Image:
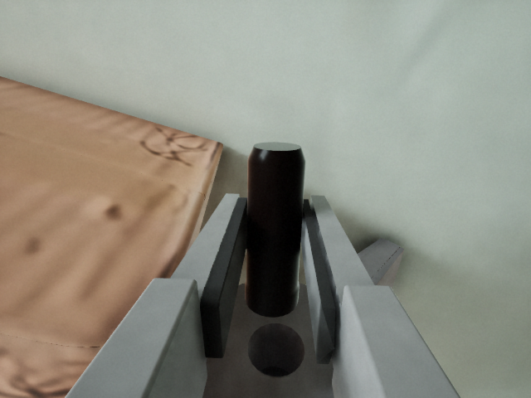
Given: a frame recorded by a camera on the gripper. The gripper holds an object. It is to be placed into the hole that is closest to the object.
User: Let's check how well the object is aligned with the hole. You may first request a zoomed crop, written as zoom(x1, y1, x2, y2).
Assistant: zoom(90, 68, 420, 398)
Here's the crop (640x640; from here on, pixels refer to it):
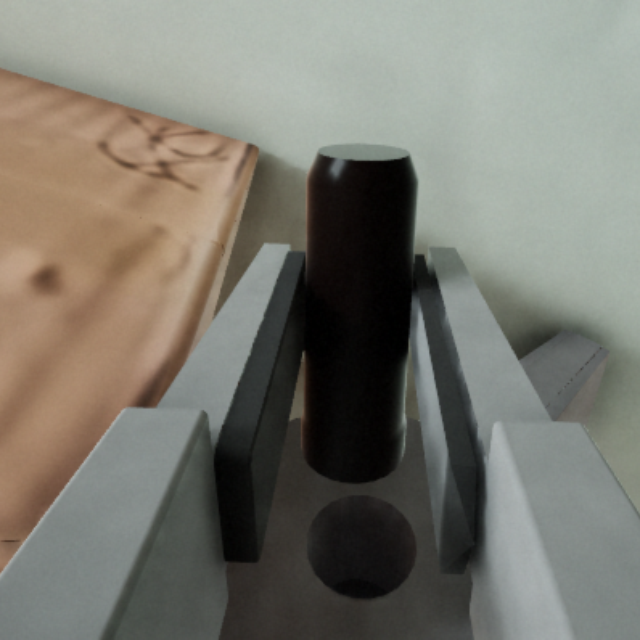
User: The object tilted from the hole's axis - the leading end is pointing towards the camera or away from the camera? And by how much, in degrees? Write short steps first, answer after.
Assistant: Leading end at (352, 445)
30 mm back along its center line: (358, 272)
If it were straight, that would be at (358, 285)
The difference has a component of 14.8 px away from the camera
At about 3.75 px/mm, that's 14.8 / 3.75 = 3.9 mm
Its tail end leans asin(3.9 / 30) = 7° that way, so its leading end points towards the camera
Answer: towards, 7°
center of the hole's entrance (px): (361, 542)
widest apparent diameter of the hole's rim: 111 px
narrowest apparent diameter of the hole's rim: 103 px
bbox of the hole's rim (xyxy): [306, 495, 416, 599]
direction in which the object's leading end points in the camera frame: [-0.02, 0.93, 0.36]
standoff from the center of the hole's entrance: 24.3 mm
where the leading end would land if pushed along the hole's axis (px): (349, 541)
